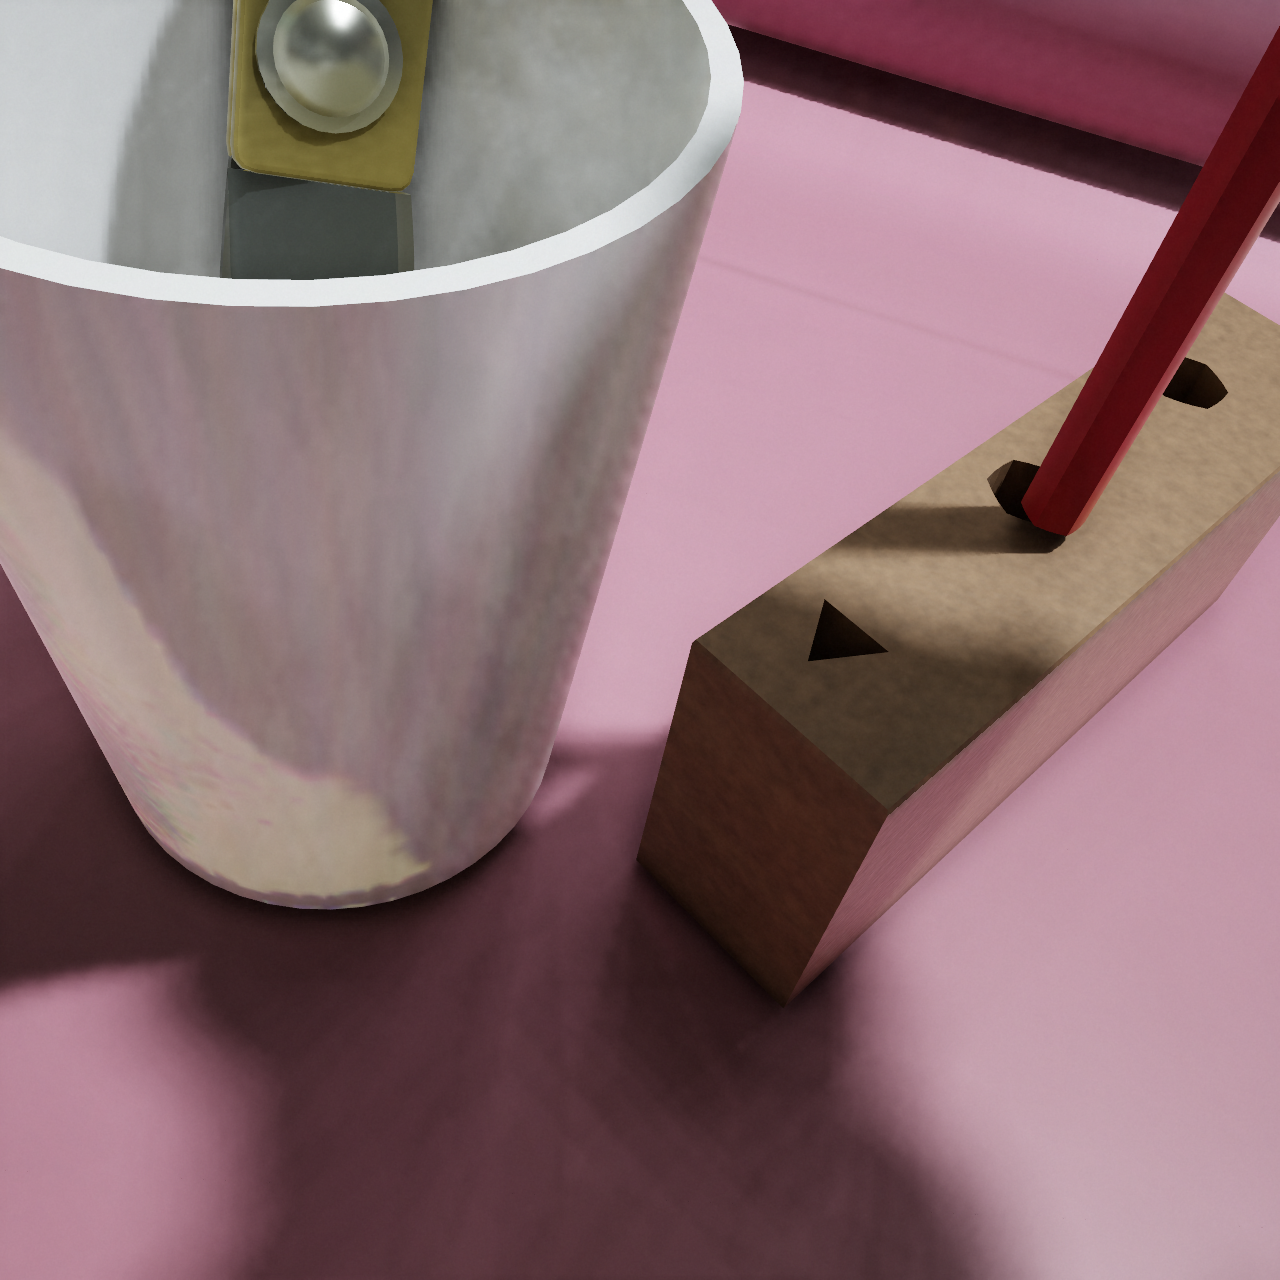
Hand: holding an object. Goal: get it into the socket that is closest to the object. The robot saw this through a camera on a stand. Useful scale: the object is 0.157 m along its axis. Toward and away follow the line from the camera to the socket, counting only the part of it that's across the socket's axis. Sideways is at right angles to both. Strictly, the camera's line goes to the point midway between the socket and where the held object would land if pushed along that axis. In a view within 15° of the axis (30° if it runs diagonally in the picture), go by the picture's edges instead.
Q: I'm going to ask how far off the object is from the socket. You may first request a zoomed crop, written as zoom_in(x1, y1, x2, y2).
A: zoom_in(890, 360, 1190, 660)
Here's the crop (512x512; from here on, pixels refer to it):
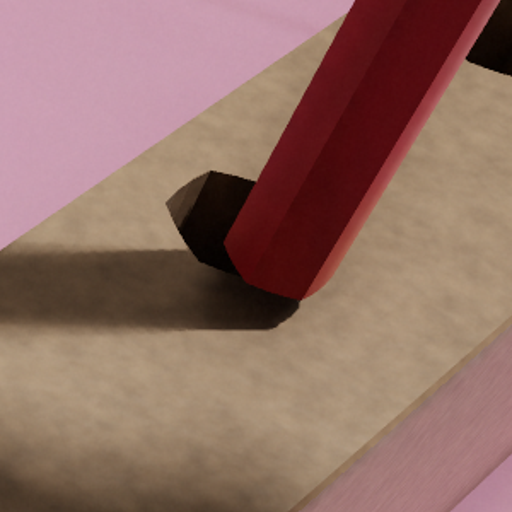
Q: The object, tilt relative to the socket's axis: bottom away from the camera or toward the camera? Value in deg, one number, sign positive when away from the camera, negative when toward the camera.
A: -1
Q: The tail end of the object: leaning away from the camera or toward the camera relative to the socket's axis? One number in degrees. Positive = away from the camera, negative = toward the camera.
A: 1
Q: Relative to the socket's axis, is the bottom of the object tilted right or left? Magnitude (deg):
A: 1° left
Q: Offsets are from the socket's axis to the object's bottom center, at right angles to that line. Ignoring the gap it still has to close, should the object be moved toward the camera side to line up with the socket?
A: No
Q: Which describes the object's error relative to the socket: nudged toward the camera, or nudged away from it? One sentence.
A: It's nudged toward the camera.
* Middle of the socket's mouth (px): (245, 227)
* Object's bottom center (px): (277, 259)
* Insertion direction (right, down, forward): [-0.13, 0.62, 0.77]
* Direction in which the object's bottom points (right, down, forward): [-0.15, 0.62, 0.77]
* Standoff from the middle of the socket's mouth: 3.3 mm
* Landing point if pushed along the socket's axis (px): (261, 289)
